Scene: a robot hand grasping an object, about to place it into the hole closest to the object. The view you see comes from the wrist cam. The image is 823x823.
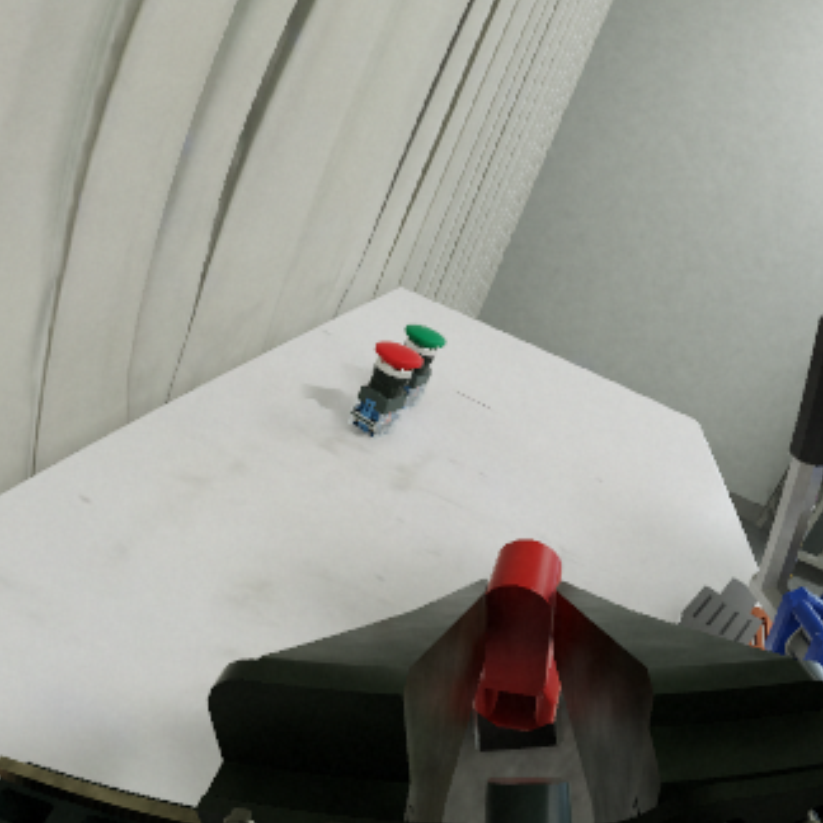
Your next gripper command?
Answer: Tilt the object's rear end 23° down in the image, pivoting on its leading end. Roll it 16° counterclockwise, as seen from its rear end. Shift the object 2 mm down in the image. Then push it straight in.
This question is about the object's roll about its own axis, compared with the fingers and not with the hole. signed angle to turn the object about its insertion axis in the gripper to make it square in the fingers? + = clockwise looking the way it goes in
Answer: -11°
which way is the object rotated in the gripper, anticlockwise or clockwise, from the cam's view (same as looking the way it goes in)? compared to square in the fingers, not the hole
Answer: clockwise
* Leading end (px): (517, 708)
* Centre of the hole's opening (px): (517, 717)
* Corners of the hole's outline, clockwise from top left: (472, 690), (557, 683), (563, 744), (475, 752)
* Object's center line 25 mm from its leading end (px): (520, 655)
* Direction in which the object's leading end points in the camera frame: [0.02, 0.89, 0.46]
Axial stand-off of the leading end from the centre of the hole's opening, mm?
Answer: Unclear from nearly end-on: roughly 0 to 14 mm. A side view would settle it.
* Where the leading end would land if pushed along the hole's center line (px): (517, 711)
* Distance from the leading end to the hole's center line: 2 mm
